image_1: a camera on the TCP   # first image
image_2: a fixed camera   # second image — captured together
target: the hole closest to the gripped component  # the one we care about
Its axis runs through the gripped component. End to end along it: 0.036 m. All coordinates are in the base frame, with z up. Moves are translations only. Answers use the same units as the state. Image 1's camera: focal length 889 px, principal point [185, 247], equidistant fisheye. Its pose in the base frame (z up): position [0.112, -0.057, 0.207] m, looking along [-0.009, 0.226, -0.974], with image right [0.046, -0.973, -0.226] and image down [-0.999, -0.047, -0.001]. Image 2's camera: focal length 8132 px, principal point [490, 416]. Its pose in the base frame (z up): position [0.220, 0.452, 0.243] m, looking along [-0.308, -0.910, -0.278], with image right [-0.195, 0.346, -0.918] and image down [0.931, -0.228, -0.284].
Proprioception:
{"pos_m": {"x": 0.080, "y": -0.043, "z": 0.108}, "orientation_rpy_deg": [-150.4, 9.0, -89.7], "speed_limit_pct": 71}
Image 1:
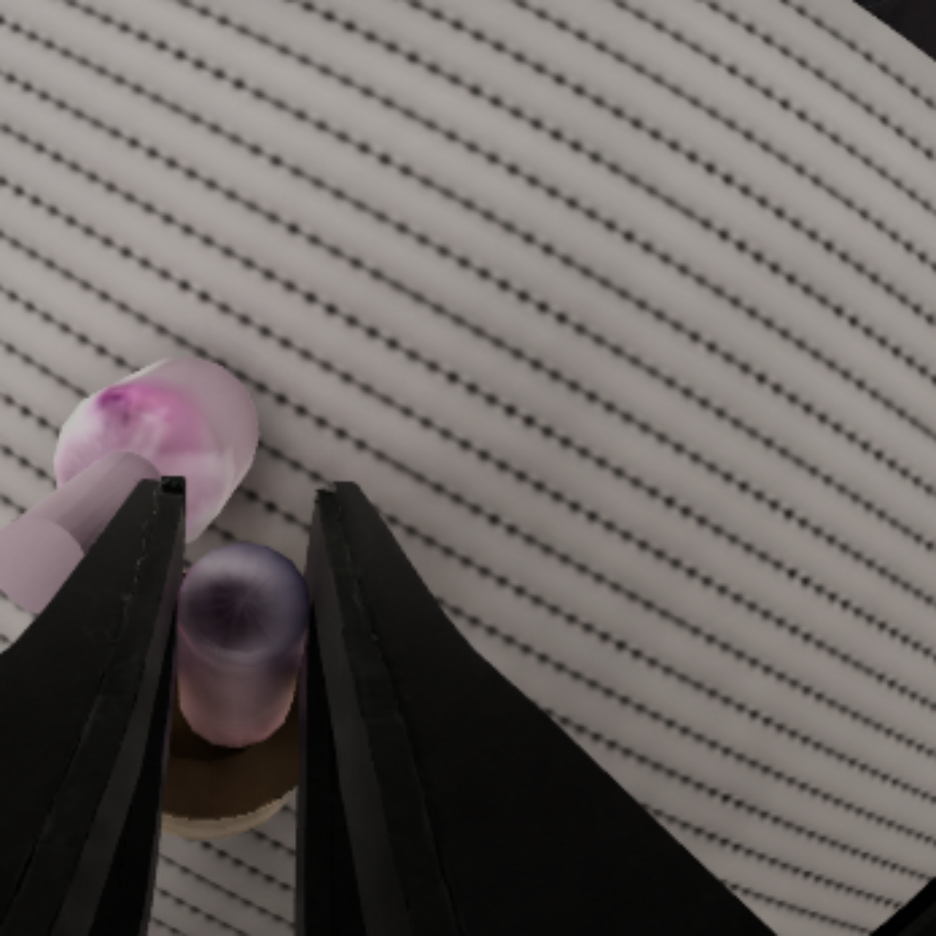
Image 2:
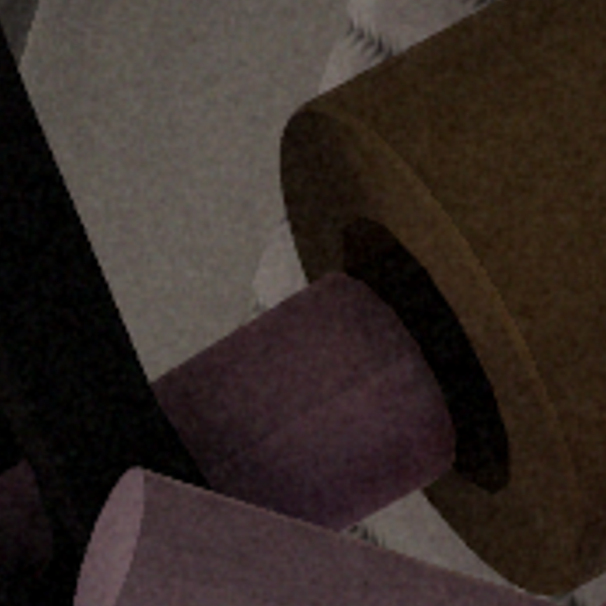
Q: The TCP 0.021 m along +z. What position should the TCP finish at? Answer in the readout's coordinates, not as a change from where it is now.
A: {"x": 0.080, "y": -0.043, "z": 0.129}
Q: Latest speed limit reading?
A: 71%
